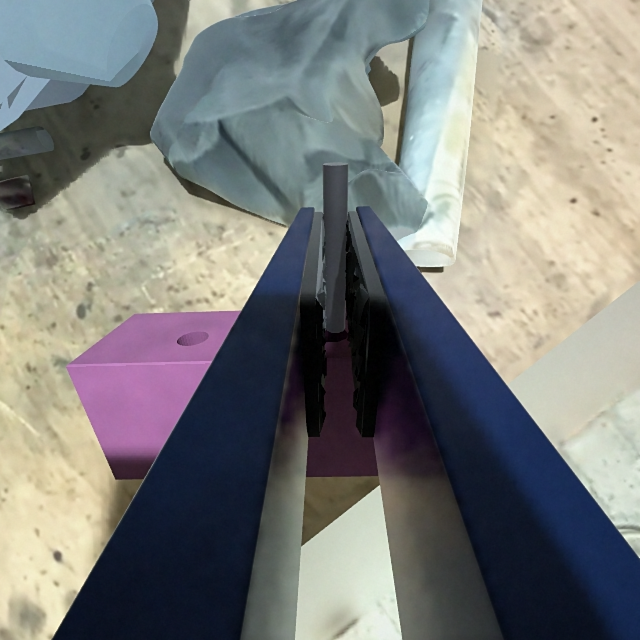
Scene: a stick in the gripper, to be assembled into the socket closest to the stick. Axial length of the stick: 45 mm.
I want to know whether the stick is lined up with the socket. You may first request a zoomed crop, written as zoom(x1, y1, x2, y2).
zoom(260, 210, 430, 380)
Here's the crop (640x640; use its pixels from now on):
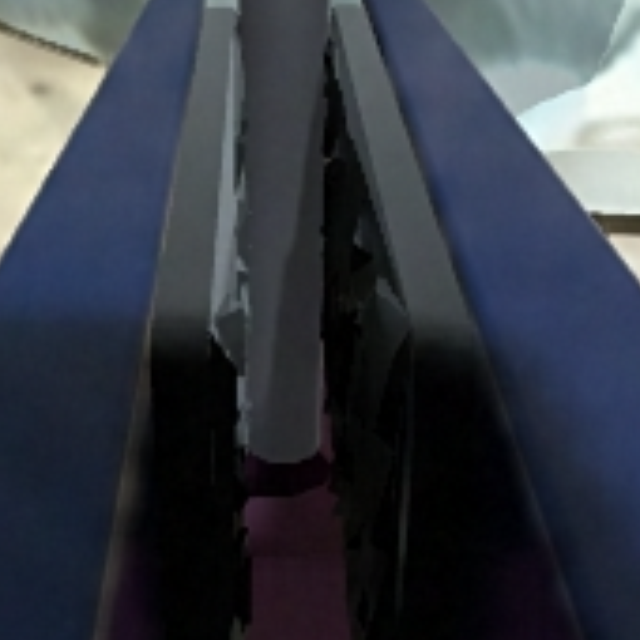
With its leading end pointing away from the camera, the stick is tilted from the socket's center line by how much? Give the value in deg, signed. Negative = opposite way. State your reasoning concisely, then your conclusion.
If it were straight, the stick would be seen about 64° from end-on
It's seen about 57° from end-on
Its tail end leans 64 - 57 = 7° closer to the camera, so its leading end points farther from the camera
Final answer: +7
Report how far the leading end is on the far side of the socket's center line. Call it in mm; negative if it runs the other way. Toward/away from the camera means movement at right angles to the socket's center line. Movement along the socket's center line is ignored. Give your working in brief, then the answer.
Leading end at (283, 442), socket at (273, 468)
Gap along the axis ≈ 0.7 mm
Pushed straight in, it lands at (283, 450)
Its miss has a component of 18.4 px farther from the camera
Scale that way ≈ 5.75 px/mm
Offset = 18.4 / 5.75 = 3.2 mm
Final answer: +3.2
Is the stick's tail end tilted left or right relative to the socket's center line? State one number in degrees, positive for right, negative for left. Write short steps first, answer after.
Leading end at (283, 442)
30 mm back along its center line: (284, 71)
If it were straight, that would be at (274, 59)
The difference has a component of 9.1 px right
At about 14.56 px/mm, that's 9.1 / 14.56 = 0.6 mm
Its tail end leans asin(0.6 / 30) = 1° that way, so its leading end points left
Final answer: +1
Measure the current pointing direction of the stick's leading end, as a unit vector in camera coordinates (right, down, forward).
[0.02, 0.85, 0.53]
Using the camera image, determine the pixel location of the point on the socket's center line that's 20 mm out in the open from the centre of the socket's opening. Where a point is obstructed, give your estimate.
(266, 220)
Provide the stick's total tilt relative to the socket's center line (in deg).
7°
